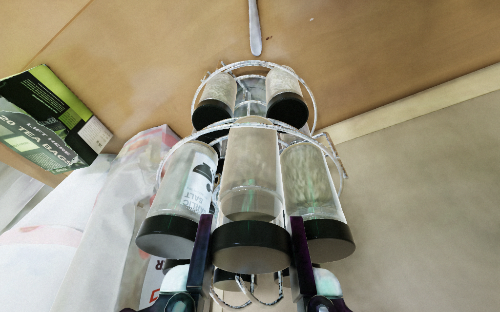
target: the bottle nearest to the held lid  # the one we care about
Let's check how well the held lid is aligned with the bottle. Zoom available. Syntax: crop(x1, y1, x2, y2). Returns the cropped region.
crop(190, 180, 310, 300)
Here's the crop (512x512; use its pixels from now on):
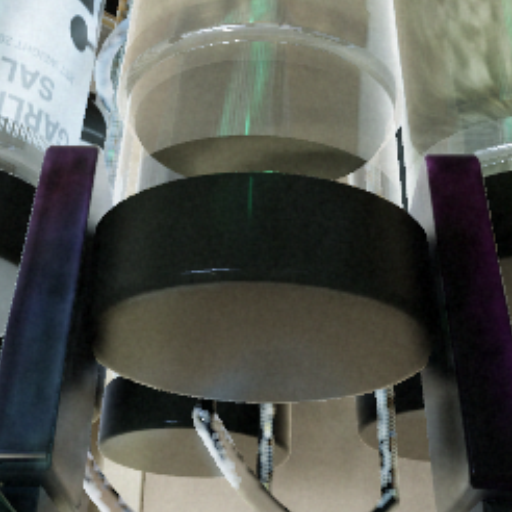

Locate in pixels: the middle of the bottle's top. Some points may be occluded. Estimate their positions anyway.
(259, 133)

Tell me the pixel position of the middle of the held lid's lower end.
(260, 252)

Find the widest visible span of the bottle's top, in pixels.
251

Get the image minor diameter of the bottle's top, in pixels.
133

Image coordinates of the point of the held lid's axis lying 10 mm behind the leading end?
(259, 330)

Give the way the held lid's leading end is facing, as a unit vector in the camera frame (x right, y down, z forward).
[0.03, -0.70, 0.71]

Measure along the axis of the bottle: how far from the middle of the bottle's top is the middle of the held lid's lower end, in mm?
16.8 mm

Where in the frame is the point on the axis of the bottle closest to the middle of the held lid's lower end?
(256, 245)

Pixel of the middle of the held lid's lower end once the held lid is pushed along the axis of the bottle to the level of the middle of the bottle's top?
(263, 141)

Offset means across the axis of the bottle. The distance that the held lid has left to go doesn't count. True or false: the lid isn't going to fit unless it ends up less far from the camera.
True

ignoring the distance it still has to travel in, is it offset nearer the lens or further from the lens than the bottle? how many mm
further from the lens, 2.2 mm
